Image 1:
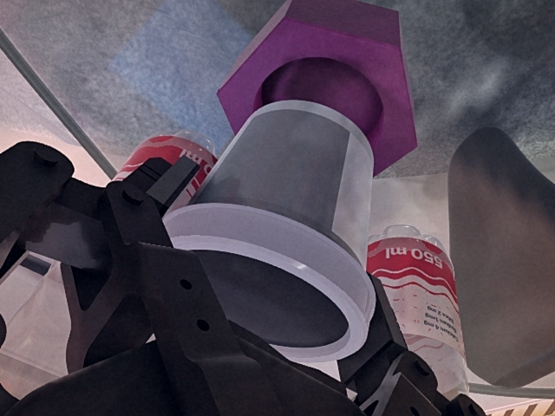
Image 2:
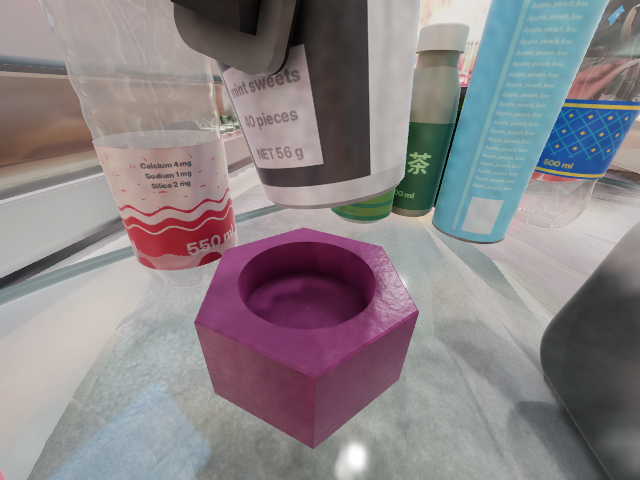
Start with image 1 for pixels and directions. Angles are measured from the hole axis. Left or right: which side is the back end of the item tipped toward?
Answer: Left
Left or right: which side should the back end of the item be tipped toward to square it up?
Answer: Right
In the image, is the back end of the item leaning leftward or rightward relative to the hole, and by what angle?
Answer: Leftward, 5°
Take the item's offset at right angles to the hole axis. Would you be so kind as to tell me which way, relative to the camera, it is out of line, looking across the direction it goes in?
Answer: Toward the camera
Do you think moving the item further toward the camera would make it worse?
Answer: Yes
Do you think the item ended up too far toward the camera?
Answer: Yes
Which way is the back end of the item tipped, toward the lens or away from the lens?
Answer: Away from the lens
